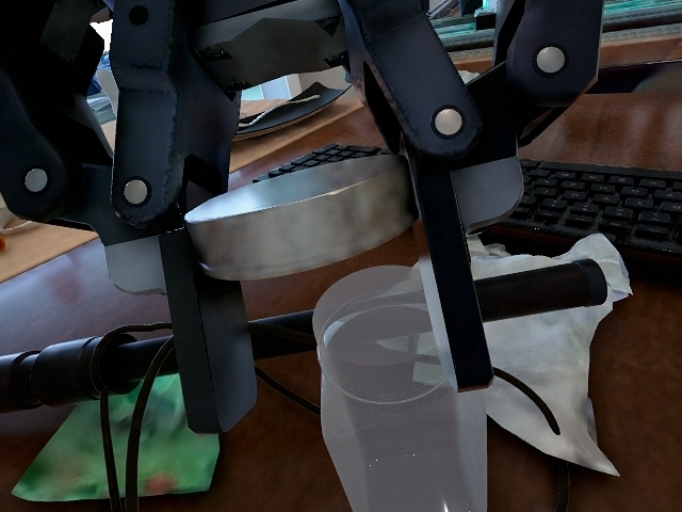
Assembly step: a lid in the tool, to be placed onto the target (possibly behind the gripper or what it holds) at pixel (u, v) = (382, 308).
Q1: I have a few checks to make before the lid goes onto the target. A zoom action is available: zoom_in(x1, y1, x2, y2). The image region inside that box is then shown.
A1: zoom_in(170, 102, 580, 512)
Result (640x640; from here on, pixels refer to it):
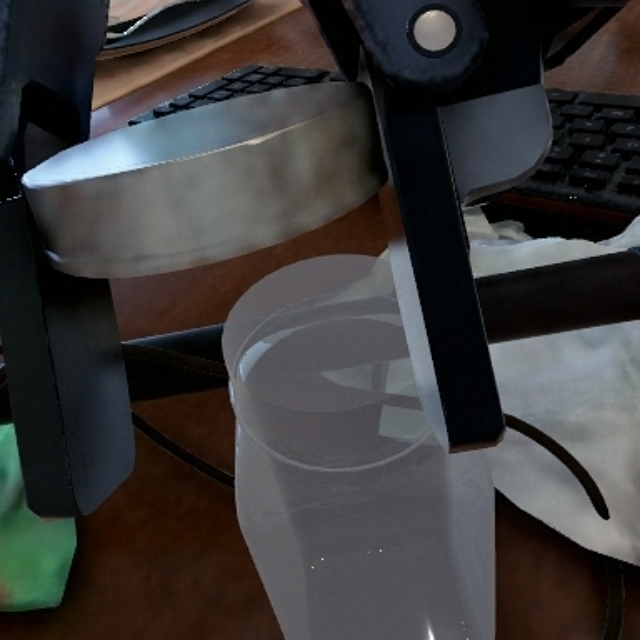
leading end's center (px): [220, 203]
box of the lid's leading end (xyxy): [47, 151, 393, 280]
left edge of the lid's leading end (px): [53, 244]
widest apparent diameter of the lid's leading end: 356 px
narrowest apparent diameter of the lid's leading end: 92 px
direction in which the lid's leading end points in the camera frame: [0.23, 0.92, 0.32]
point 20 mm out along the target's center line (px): [314, 219]
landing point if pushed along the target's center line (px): [260, 355]
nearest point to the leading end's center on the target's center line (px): [306, 168]
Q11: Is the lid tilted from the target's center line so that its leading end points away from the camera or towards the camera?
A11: towards
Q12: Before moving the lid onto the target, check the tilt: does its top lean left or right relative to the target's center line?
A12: left
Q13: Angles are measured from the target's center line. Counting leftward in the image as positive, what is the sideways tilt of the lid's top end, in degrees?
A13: 2°
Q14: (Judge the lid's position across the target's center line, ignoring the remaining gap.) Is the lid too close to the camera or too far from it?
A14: Too close
